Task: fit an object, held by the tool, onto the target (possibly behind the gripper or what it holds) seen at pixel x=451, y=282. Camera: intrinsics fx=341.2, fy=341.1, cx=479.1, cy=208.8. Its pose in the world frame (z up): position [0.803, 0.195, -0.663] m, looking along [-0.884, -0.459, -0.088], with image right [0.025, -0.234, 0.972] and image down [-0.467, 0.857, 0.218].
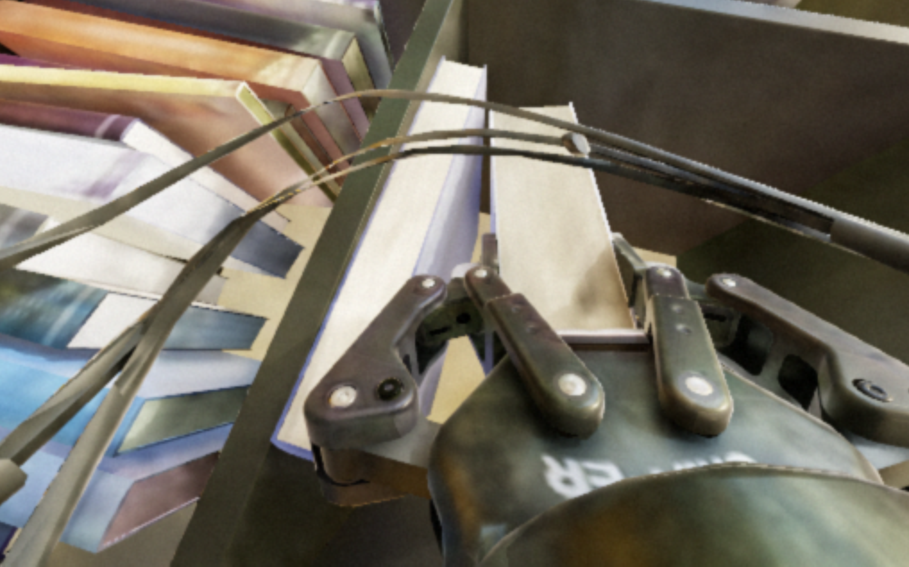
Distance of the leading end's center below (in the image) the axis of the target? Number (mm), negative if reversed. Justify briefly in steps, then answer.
Leading end at (495, 322), target at (451, 282)
Gap along the axis ≈ 39.9 mm
Pushed straight on, it lands at (442, 309)
Its miss has a component of 28.2 px toward the bottom of the picture
Scale that way ≈ 1.35 px/mm
Offset = 28.2 / 1.35 = 20.9 mm
=> 20.9

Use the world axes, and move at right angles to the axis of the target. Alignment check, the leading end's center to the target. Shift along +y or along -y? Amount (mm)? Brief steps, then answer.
Move toward the bottom of the picture ≈ -21.0 mm, along [-0.21, 0.98, 0.00]
Move to the far side ≈ 15.1 mm, along [-0.98, -0.21, 0.00]
y: -21.0 × 0.98 + 15.1 × -0.21 = -23.8 mm
=> -y, 23.8 mm

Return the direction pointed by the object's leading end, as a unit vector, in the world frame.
[-0.05, 0.25, -0.97]

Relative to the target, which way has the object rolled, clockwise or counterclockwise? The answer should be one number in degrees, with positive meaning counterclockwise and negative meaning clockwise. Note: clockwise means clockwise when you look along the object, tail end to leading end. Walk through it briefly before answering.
Across its leading end, its midline runs from (490, 213) to (502, 501)
Matched to the target, that would run from (490, 203) to (501, 496)
So it's rolled about 9° clockwise
=> -9

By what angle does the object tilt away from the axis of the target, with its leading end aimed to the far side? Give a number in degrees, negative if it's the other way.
0

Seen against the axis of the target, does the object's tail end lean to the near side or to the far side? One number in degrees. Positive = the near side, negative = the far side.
0

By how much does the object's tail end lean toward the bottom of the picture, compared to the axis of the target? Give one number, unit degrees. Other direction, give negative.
-15

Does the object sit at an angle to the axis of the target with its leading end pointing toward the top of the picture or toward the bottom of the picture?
down

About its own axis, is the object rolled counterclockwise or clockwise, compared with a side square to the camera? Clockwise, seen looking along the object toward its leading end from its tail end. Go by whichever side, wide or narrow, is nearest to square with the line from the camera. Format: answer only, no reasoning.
clockwise
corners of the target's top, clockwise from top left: (487, 61), (478, 234), (430, 415), (349, 468)
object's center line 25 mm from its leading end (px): (529, 321)
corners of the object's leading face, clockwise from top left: (489, 102), (511, 531), (499, 491), (491, 272)
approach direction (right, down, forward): [-0.97, -0.22, 0.09]
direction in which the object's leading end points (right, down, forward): [-1.00, 0.03, 0.02]
